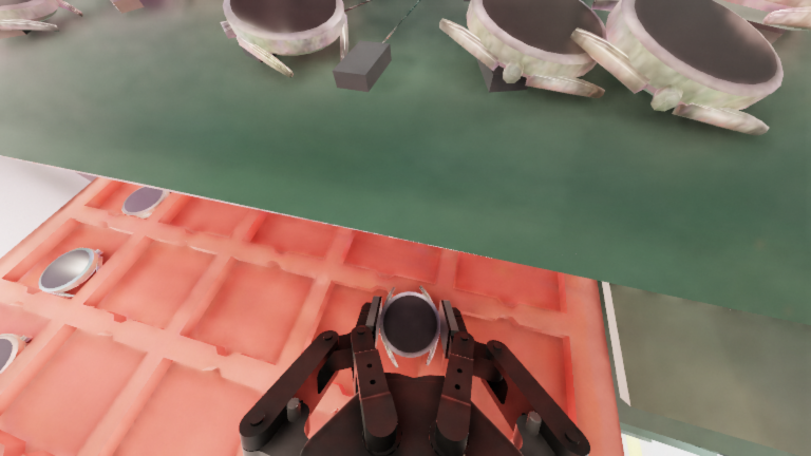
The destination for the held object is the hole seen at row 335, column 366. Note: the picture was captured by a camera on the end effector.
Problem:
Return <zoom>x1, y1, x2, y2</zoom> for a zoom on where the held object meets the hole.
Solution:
<zoom>210, 96, 570, 456</zoom>
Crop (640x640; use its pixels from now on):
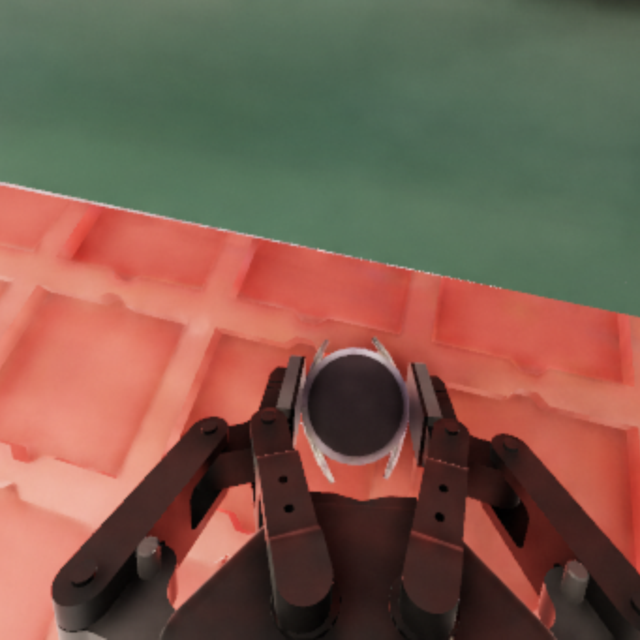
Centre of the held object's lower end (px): (354, 405)
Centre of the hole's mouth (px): (277, 425)
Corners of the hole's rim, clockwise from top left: (219, 317), (396, 359), (356, 569), (142, 500)
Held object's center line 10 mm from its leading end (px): (355, 403)
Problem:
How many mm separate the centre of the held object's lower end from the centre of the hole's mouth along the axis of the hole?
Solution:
Can't tell exactly when looking along the axis: about 0 to 18 mm. A look from the side would help.
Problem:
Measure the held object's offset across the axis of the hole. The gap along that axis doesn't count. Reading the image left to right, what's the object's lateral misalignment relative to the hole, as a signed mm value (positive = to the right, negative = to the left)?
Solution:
+34.4 mm
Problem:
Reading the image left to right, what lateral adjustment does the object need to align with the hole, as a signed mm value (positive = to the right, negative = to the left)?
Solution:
-34.4 mm
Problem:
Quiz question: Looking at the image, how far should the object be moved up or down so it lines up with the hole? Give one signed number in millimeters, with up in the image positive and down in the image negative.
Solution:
-7.3 mm
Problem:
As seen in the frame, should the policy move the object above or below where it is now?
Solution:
Below
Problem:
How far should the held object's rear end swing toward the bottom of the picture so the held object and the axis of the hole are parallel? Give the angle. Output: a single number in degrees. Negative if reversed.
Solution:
-4
